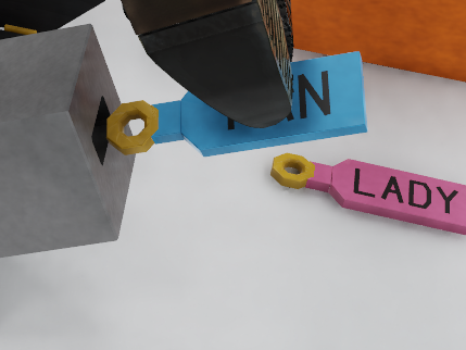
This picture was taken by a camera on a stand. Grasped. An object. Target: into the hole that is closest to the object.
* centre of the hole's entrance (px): x=102, y=130
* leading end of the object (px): x=108, y=131
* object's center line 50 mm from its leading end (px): x=297, y=101
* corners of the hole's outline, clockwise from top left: x=102, y=93, x=113, y=122, x=102, y=167, x=91, y=138
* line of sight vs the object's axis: 74 deg
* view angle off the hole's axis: 73 deg
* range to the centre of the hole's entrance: 38.6 cm
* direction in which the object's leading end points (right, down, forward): [-0.97, 0.15, 0.21]
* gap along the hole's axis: 1.5 mm
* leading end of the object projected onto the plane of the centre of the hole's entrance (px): x=102, y=132
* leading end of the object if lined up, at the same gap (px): x=107, y=129
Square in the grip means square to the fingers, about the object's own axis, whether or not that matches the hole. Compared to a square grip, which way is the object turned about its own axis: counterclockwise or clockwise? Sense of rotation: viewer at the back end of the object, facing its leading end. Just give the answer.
counterclockwise
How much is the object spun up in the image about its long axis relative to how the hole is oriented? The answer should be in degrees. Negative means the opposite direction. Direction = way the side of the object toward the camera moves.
-22
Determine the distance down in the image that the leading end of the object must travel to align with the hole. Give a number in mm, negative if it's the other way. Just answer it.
-0.7
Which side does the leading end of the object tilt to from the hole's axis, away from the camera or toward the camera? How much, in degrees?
0 deg
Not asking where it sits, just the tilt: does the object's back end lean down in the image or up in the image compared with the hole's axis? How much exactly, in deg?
0 deg
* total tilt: 1 deg
